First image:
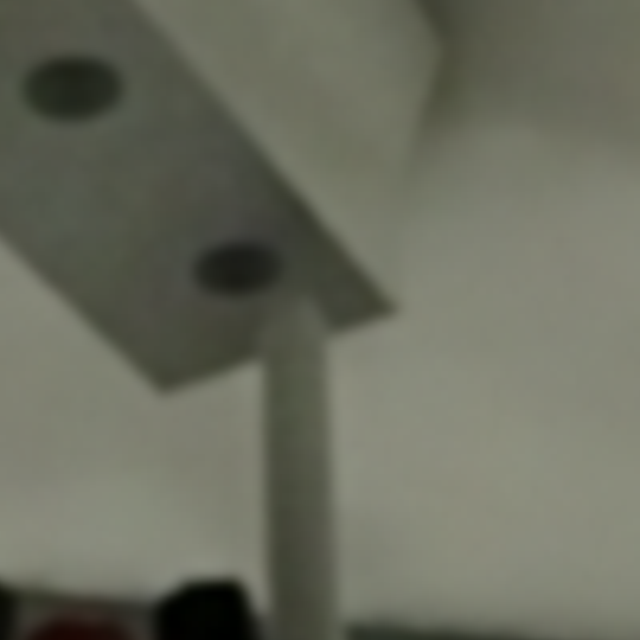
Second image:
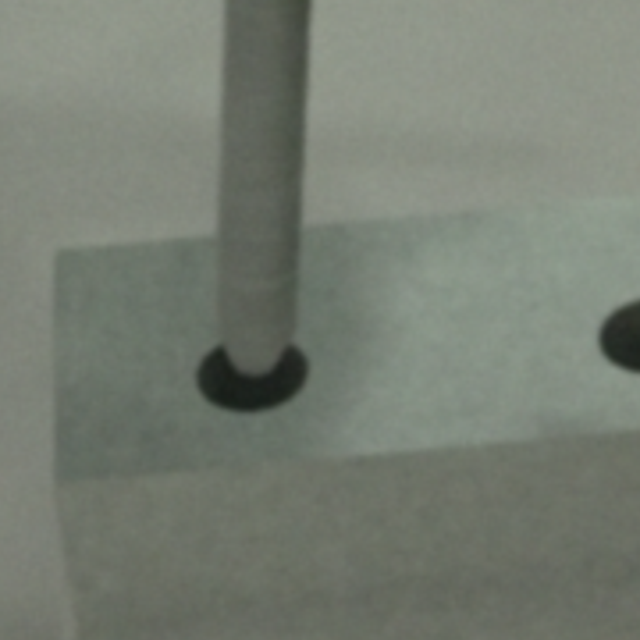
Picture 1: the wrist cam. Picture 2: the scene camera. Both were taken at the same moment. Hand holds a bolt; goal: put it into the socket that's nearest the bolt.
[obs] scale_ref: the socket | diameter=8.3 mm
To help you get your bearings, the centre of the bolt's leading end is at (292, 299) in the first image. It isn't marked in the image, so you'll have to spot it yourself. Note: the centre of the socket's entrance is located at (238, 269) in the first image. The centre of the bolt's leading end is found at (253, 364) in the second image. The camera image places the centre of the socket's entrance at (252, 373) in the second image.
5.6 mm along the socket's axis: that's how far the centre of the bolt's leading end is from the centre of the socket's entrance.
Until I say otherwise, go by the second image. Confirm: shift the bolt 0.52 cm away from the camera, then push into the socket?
No. Swing the bolt's tail end 8 degrees left, pivoting on its leading end. Then make that move, and slide it straight in.
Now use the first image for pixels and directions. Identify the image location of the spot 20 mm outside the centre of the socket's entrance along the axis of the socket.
(254, 460)
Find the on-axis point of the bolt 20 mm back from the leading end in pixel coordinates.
(298, 480)
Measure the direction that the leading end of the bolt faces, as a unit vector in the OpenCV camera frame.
[0.00, -0.70, 0.72]
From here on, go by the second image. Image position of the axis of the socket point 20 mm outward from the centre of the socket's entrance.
(222, 167)
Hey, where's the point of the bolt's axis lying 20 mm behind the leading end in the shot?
(261, 153)
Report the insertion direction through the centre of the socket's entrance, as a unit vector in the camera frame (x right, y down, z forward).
[0.11, 0.75, 0.66]
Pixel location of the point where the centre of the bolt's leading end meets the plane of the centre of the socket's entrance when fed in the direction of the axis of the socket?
(261, 421)
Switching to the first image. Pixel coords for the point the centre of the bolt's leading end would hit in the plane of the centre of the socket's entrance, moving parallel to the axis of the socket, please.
(287, 248)
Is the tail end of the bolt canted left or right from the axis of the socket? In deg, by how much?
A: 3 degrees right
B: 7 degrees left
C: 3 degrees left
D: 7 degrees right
C
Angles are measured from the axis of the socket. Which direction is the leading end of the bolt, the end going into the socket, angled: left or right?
right
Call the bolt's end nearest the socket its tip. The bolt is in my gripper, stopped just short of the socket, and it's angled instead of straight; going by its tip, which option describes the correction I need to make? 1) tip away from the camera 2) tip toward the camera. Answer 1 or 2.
2
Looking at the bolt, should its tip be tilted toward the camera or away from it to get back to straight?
toward
